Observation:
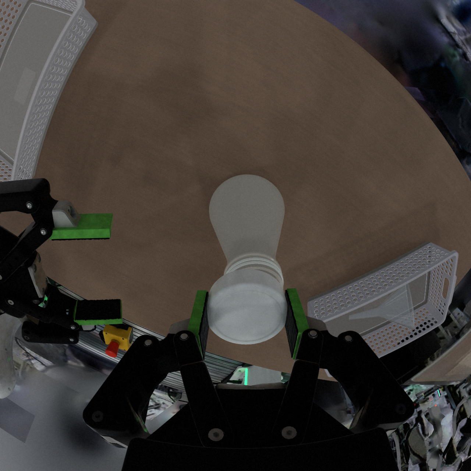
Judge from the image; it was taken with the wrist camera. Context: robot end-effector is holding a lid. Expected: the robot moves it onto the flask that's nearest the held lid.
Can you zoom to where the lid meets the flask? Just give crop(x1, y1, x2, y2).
crop(170, 200, 300, 330)
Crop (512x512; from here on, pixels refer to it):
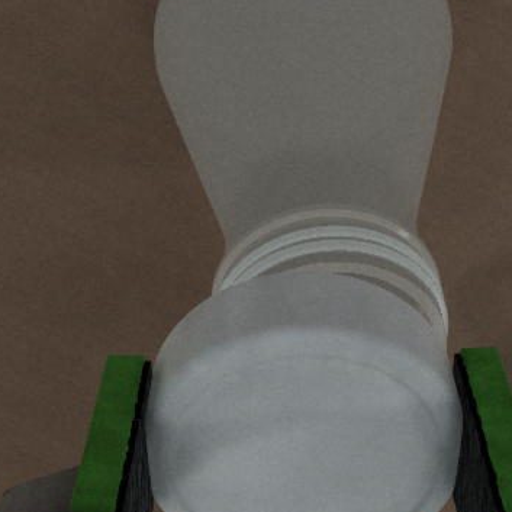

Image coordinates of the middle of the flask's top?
x=332, y=356

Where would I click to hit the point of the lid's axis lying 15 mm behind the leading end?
x=303, y=452

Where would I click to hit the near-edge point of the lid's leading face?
x=291, y=268

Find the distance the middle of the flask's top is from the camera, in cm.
18.4 cm

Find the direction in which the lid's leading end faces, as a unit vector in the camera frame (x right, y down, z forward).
[0.01, -0.38, 0.92]

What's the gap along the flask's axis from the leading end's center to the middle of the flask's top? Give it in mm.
14.5 mm

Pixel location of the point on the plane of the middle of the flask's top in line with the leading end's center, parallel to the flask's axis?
x=299, y=344

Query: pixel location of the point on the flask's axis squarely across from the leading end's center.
x=337, y=409

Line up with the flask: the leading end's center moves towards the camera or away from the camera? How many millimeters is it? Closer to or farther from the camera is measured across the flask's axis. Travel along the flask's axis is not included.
Away, 3.6 mm

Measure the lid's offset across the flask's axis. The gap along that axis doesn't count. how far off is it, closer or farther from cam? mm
closer, 3.6 mm

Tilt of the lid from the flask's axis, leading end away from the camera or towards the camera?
Away

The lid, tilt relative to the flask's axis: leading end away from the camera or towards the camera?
Away
